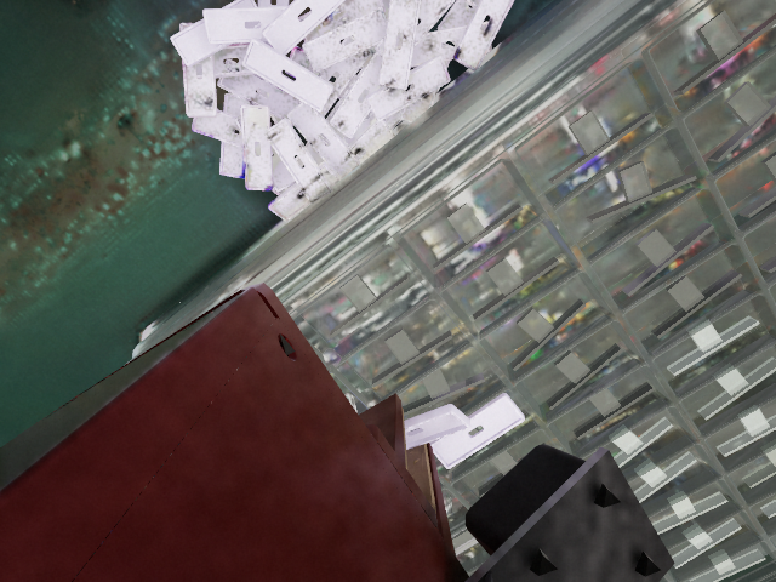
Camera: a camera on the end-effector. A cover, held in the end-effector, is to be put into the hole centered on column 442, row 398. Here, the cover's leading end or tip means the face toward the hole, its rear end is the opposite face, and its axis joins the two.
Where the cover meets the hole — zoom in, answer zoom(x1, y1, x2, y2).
zoom(270, 240, 580, 550)
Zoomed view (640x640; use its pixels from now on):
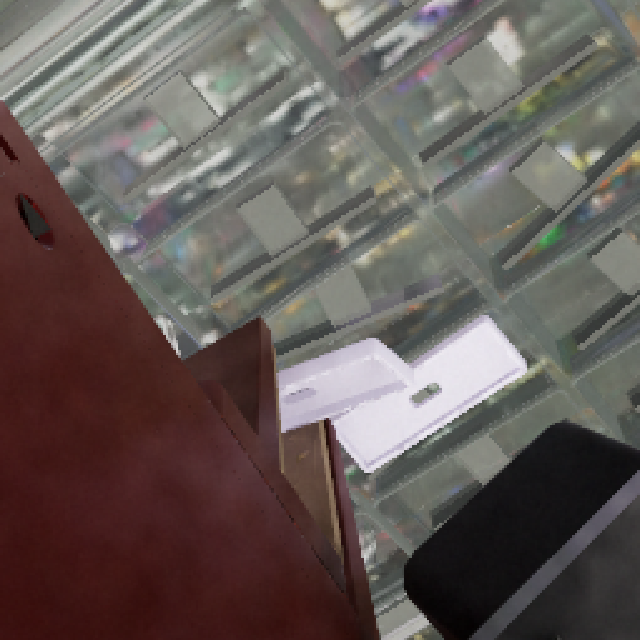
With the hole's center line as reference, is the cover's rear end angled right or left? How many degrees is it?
Left, 9°
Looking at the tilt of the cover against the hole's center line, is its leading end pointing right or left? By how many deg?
Right, 9°
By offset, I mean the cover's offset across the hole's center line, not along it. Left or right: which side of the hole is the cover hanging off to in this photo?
left
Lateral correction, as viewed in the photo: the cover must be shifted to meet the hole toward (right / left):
Right
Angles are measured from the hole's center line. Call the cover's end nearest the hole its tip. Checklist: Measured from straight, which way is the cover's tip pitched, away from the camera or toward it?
The tip is pitched 20° toward the camera.
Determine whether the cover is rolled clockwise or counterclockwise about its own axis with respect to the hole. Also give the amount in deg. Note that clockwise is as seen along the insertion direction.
0°
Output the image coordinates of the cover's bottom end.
(298, 386)
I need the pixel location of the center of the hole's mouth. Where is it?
(355, 326)
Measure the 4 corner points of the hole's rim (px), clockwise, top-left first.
(222, 351), (419, 218), (488, 301), (296, 426)
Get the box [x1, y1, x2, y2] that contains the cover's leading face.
[186, 333, 416, 433]
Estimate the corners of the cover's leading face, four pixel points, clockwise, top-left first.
(186, 403), (374, 333), (416, 369), (231, 433)
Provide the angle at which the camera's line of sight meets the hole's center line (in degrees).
36°
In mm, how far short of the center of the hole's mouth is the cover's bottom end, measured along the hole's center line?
14.4 mm
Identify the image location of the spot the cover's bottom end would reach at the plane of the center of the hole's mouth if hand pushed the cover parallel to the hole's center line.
(289, 333)
